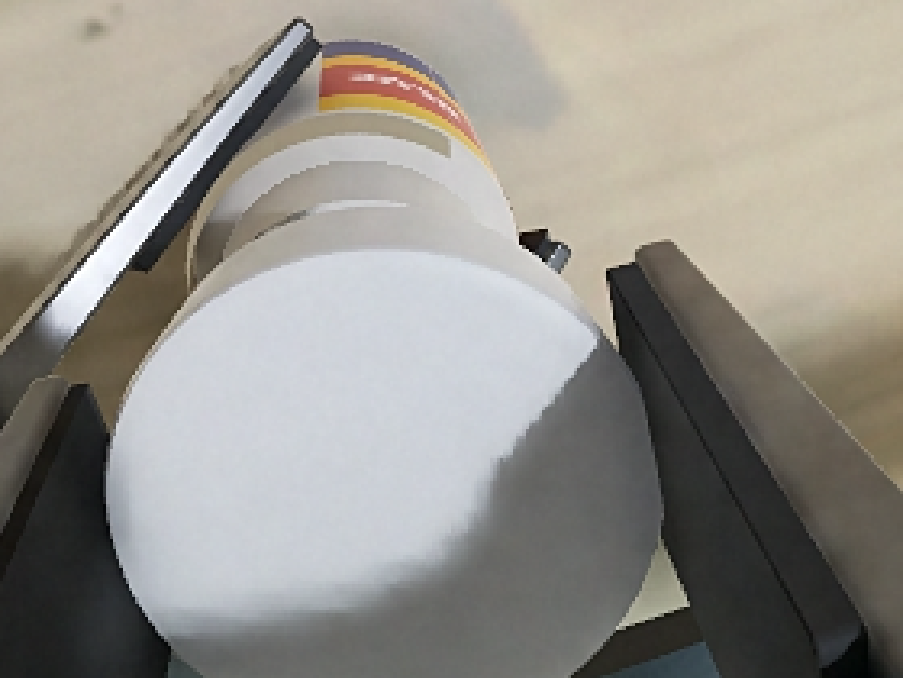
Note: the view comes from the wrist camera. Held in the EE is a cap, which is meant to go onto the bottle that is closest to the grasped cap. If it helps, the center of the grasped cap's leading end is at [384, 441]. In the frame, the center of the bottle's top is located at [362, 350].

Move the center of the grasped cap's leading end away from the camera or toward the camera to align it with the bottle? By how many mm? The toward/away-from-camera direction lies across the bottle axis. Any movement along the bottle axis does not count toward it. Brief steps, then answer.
Leading end at [384, 441], bottle at [362, 350]
Gap along the axis ≈ 38.0 mm
Pushed straight on, it lands at [373, 296]
Its miss has a component of 53.6 px toward the camera
Scale that way ≈ 6.2 px/mm
Offset = 53.6 / 6.2 = 8.6 mm
So: Away, 8.6 mm
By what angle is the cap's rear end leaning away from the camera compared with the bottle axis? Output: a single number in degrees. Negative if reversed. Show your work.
If it were straight, the cap would be seen about 33° from end-on
It's seen about 23° from end-on
Its rear end leans 33 - 23 = 10° toward the camera, so its leading end points away from the camera
So: -10
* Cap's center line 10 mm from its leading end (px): [384, 480]
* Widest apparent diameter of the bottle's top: 318 px
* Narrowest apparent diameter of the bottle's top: 279 px
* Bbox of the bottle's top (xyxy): [203, 200, 521, 480]
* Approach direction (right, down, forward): [-0.10, -0.24, 0.96]
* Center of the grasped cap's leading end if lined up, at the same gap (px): [370, 505]
